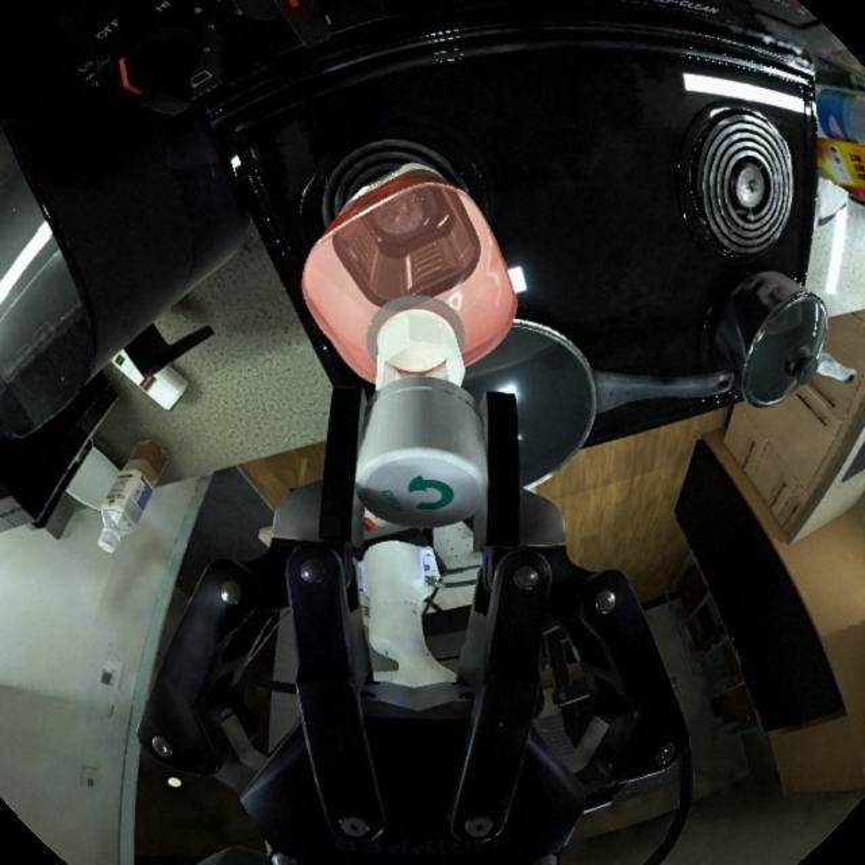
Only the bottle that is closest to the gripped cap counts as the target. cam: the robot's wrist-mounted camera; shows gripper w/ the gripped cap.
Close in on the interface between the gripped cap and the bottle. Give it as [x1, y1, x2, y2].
[250, 290, 530, 570]
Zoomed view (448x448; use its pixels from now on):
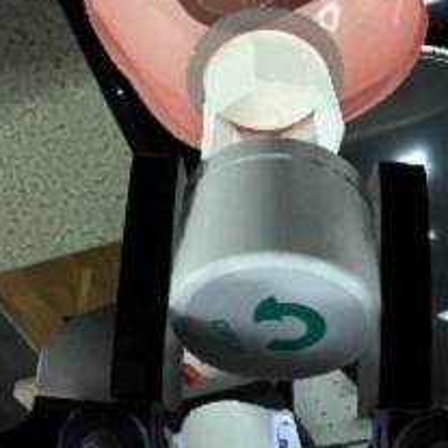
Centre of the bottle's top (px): (273, 143)
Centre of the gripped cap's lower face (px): (277, 213)
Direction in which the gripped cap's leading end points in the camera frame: [0.00, -0.71, 0.71]
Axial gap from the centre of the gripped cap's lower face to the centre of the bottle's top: 14.9 mm
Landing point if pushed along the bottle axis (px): (272, 161)

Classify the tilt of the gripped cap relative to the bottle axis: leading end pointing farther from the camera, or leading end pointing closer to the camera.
Closer

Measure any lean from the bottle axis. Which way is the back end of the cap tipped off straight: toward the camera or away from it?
The back end is tipped away from the camera.

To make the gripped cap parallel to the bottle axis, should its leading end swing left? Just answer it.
Yes

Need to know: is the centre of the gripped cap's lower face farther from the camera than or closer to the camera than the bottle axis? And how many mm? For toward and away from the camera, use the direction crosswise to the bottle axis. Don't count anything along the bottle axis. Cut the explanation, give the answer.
4.0 mm farther
